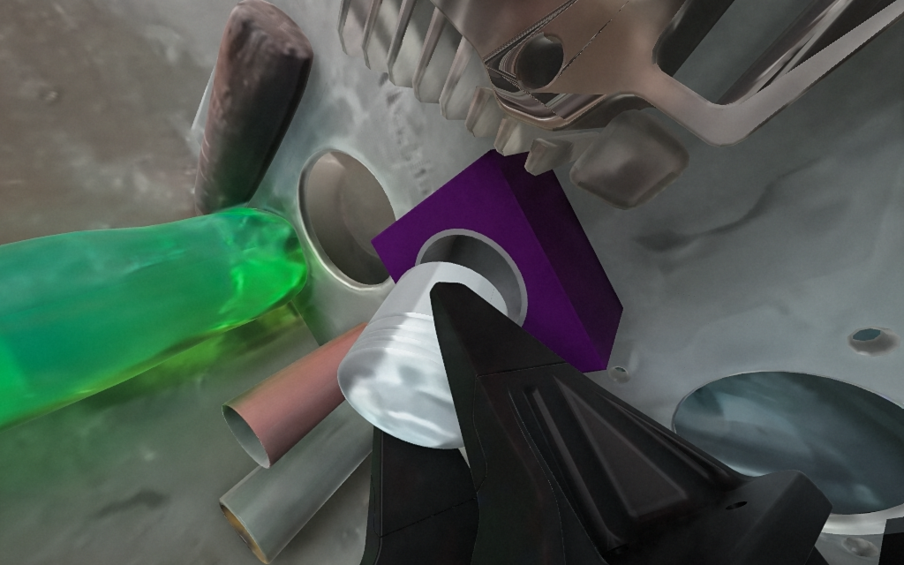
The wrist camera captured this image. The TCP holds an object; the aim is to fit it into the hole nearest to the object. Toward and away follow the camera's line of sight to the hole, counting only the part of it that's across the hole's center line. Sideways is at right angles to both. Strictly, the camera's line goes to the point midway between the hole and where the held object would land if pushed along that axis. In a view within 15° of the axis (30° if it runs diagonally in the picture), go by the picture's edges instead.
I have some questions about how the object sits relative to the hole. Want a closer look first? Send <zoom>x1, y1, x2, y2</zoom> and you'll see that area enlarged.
<zoom>290, 130, 610, 450</zoom>
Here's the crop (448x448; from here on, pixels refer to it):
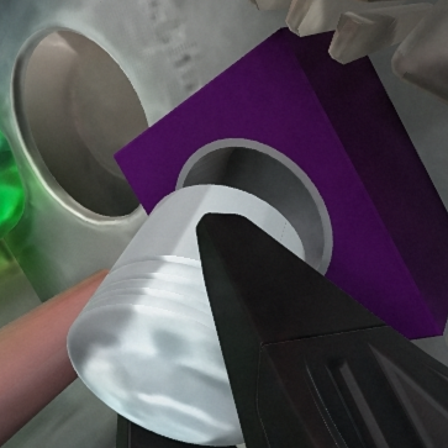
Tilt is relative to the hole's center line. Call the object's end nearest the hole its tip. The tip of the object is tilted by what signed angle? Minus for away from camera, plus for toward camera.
-3°
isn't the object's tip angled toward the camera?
no
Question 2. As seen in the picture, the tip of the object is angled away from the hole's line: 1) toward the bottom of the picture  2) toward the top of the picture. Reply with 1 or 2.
2
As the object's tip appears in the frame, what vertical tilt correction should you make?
Tip tilted down
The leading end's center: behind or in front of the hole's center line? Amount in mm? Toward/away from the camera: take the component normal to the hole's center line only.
Behind, 4.5 mm
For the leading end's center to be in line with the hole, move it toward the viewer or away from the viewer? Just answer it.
Toward
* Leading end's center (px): (224, 252)
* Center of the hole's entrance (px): (246, 226)
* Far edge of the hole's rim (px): (202, 262)
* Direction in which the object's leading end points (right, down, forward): [0.27, -0.57, 0.77]
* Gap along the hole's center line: 9.0 mm
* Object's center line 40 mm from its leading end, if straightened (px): (120, 340)
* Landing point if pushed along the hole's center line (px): (240, 238)
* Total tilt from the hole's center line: 18°
